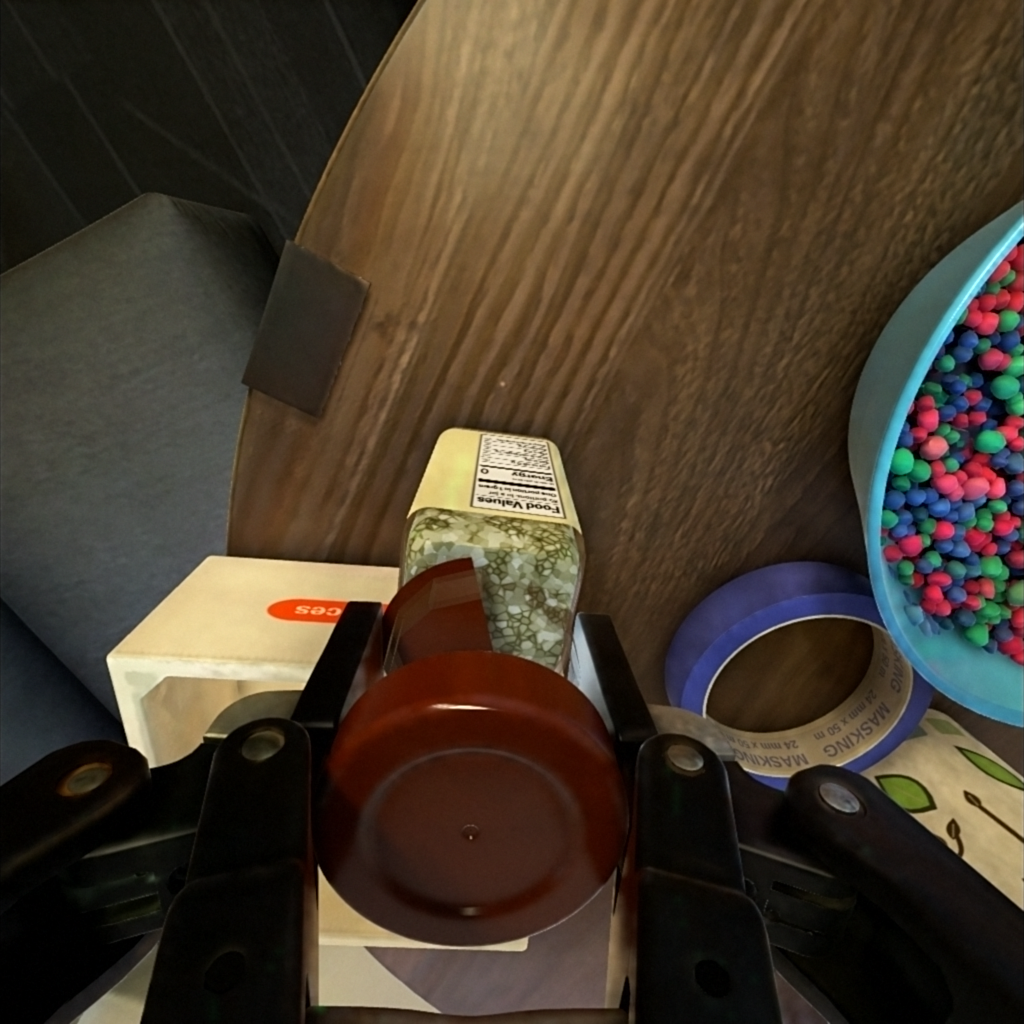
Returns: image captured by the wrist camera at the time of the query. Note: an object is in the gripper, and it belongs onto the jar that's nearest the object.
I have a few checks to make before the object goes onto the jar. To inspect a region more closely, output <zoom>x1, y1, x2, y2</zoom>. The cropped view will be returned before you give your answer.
<zoom>240, 510, 700, 970</zoom>
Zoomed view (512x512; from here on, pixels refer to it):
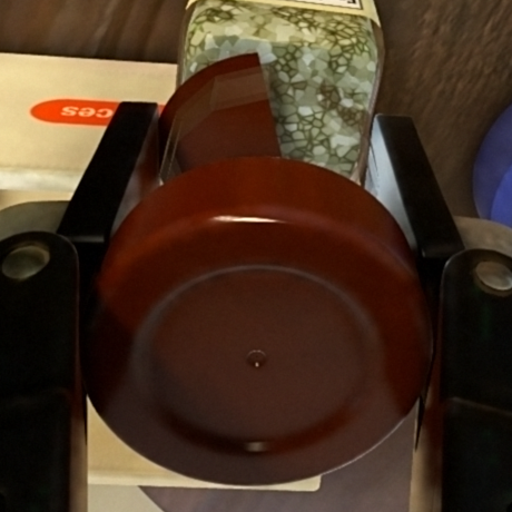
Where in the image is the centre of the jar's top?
(268, 187)
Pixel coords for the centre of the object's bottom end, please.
(259, 292)
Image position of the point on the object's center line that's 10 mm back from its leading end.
(257, 350)
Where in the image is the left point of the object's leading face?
(99, 287)
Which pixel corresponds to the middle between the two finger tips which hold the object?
(264, 145)
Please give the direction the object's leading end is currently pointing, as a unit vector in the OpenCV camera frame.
[-0.04, -0.31, 0.95]
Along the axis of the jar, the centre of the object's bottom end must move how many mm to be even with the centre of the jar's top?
22 mm
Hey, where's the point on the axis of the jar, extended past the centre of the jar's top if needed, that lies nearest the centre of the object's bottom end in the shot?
(262, 293)
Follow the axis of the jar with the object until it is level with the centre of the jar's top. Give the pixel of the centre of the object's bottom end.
(265, 185)
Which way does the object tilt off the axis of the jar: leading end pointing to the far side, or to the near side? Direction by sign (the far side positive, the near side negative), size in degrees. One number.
6.1
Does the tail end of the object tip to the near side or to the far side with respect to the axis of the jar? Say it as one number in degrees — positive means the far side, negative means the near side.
-6.1
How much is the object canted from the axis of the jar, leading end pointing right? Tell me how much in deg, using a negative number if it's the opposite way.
-1.0
